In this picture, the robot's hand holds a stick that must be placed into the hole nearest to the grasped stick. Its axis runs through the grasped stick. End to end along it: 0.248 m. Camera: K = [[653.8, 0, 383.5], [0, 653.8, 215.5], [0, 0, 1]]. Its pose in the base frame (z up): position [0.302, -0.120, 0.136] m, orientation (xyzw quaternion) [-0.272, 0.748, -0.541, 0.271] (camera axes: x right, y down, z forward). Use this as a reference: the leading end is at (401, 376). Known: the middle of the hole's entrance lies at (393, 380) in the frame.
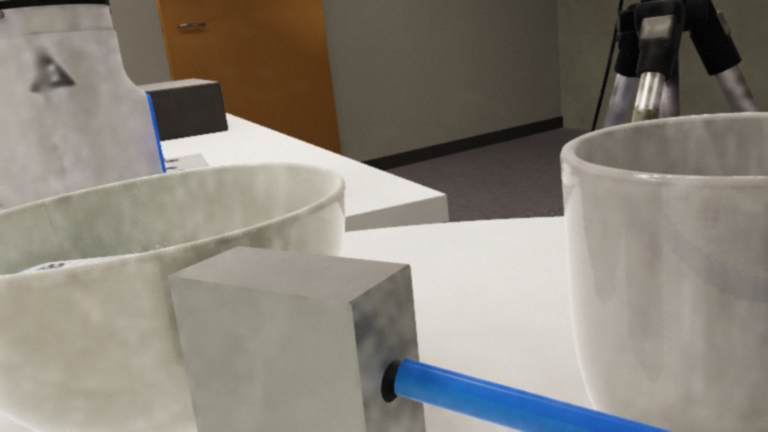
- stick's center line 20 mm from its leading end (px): (492, 403)
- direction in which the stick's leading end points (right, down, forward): [-0.90, -0.17, 0.41]
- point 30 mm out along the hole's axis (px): (527, 410)
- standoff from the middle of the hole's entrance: 2 mm
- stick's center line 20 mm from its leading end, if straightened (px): (489, 395)
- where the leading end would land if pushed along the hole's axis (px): (391, 374)

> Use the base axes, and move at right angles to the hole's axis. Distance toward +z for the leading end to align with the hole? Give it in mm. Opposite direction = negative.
-2

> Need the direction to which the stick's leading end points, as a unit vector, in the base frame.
[0.94, 0.31, 0.15]

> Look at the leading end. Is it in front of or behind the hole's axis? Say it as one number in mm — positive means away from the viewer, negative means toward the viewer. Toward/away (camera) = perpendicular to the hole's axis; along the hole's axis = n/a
-1

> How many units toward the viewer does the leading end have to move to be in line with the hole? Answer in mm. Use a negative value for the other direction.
-1

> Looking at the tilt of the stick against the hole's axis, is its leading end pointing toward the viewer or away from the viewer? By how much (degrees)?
toward, 9°

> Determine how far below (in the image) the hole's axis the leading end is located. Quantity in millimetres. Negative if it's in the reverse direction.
-1

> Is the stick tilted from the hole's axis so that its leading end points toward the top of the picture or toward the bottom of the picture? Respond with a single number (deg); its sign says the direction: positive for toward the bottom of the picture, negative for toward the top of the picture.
-4

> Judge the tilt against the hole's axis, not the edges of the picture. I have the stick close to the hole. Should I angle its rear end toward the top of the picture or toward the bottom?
Top

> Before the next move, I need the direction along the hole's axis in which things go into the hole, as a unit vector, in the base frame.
[0.98, 0.22, 0.00]
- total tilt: 10°
